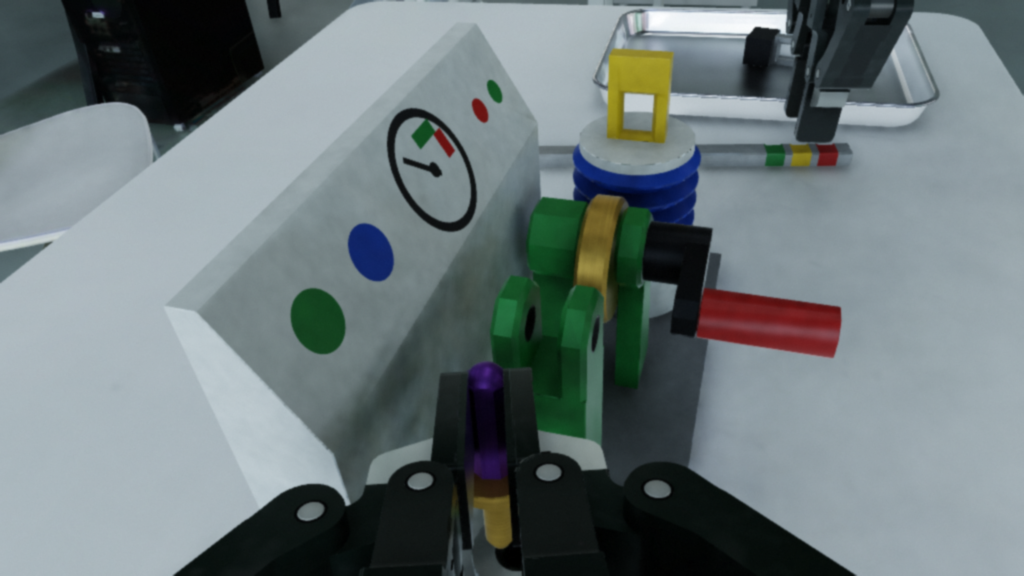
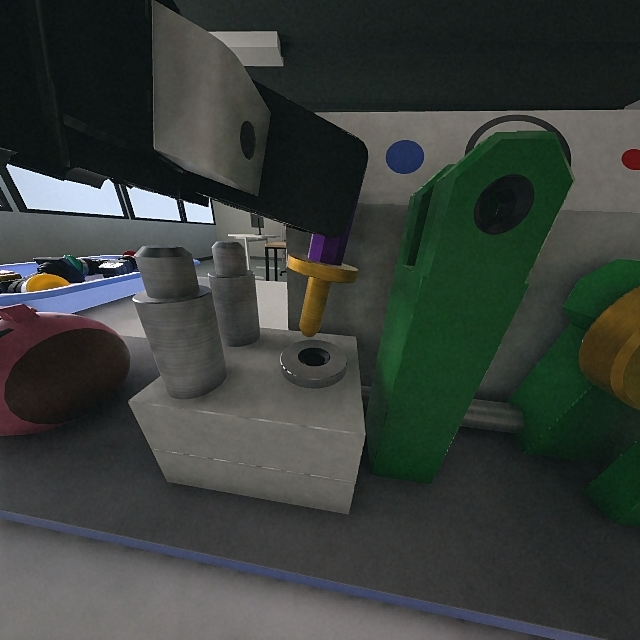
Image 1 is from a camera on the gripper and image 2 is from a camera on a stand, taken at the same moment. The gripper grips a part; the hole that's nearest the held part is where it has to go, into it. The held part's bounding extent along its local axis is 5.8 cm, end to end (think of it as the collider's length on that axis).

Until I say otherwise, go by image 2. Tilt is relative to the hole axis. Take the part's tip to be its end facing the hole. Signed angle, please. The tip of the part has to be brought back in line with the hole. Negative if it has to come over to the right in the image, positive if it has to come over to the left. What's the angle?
-10°
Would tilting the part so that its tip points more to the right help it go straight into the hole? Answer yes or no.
yes
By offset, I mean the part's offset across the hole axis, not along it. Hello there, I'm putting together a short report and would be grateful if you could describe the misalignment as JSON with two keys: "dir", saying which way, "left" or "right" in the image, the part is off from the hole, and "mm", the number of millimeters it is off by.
{"dir": "left", "mm": 2.6}
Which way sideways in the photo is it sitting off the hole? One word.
left
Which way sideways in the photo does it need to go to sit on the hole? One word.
right
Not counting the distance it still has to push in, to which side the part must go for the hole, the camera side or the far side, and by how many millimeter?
To the camera side, 3.7 mm.
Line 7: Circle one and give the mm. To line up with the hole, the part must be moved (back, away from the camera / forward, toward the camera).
Forward, toward the camera, 3.7 mm
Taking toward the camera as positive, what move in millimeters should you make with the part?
3.7 mm
